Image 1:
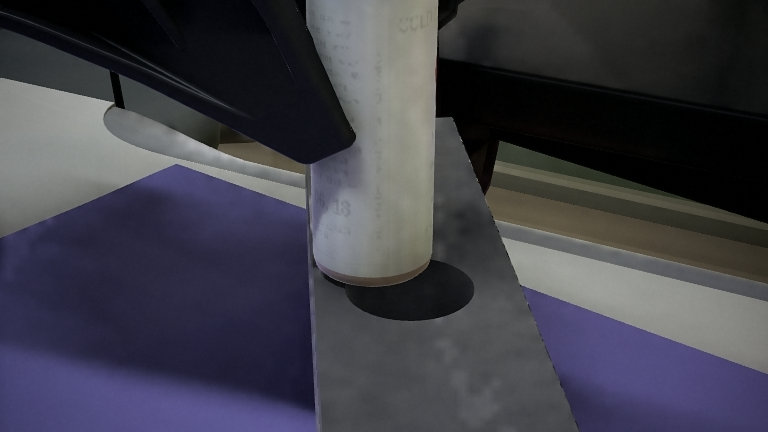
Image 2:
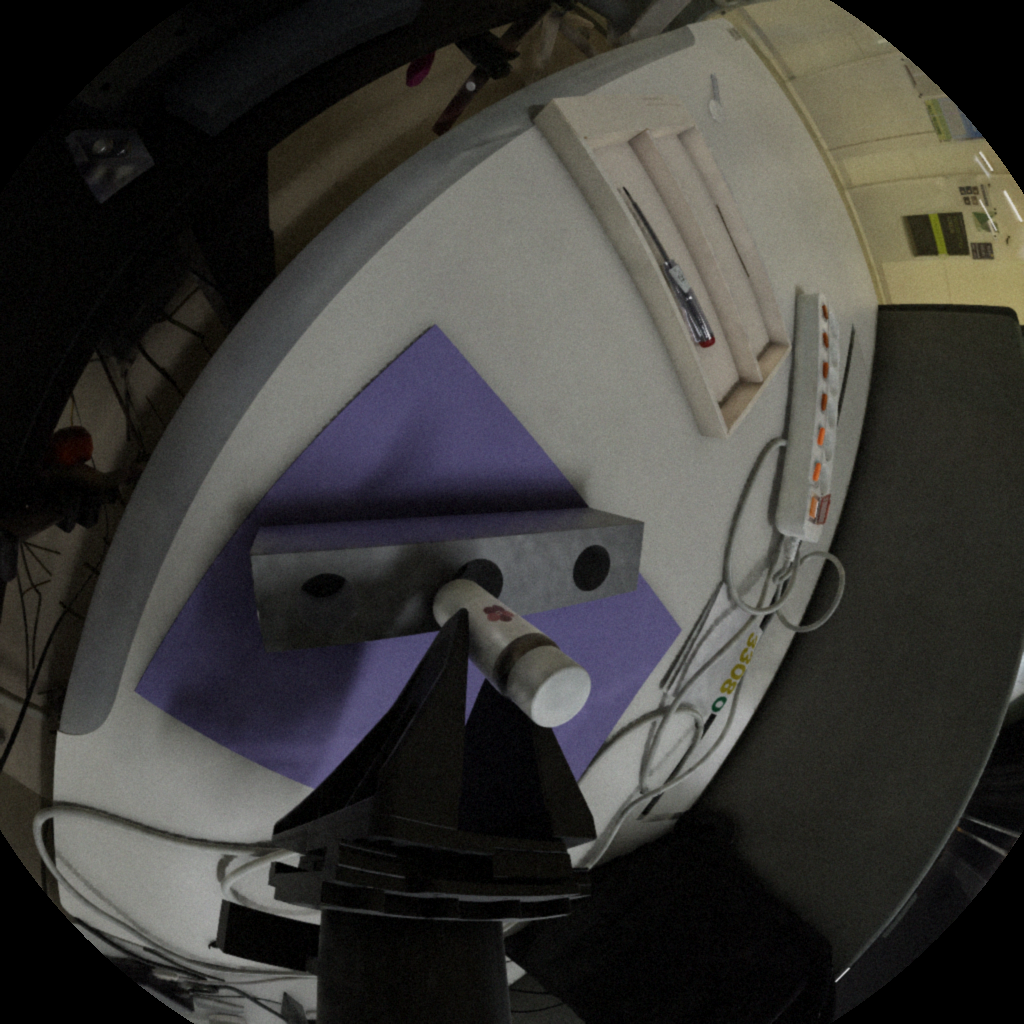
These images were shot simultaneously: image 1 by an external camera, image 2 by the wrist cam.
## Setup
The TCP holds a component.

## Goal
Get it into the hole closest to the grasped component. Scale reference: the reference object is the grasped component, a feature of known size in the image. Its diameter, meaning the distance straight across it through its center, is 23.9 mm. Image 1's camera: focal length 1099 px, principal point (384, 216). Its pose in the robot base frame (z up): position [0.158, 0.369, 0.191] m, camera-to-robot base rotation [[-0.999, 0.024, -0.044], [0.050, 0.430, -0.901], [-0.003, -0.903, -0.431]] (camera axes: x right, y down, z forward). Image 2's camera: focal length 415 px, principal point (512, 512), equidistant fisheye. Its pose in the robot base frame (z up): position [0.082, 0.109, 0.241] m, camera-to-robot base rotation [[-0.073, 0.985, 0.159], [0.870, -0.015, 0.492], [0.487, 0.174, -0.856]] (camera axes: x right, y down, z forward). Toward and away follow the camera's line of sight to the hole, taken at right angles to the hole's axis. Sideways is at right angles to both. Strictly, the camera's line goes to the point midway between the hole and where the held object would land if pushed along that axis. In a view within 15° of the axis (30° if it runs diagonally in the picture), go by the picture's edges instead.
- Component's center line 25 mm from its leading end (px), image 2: (482, 626)
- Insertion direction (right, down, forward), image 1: [0.00, 0.90, 0.43]
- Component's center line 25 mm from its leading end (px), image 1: (372, 146)
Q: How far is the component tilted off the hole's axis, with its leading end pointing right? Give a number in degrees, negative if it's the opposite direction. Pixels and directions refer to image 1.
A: 0
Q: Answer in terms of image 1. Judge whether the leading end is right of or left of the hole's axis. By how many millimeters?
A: 7.3 mm left
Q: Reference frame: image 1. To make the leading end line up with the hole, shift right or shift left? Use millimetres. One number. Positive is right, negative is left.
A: 7.3
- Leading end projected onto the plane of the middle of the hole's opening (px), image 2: (456, 602)
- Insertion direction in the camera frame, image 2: [-0.49, -0.17, 0.86]
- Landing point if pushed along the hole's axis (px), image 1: (372, 265)
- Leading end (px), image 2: (457, 603)
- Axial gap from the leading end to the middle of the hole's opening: 0.7 mm
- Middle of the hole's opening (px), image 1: (409, 287)
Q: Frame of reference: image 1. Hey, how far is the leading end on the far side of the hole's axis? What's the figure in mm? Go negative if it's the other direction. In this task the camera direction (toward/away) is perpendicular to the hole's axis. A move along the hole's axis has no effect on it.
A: 9.3
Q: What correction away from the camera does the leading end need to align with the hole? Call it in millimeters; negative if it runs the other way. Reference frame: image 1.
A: -9.3
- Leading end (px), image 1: (372, 261)
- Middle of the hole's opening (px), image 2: (477, 586)
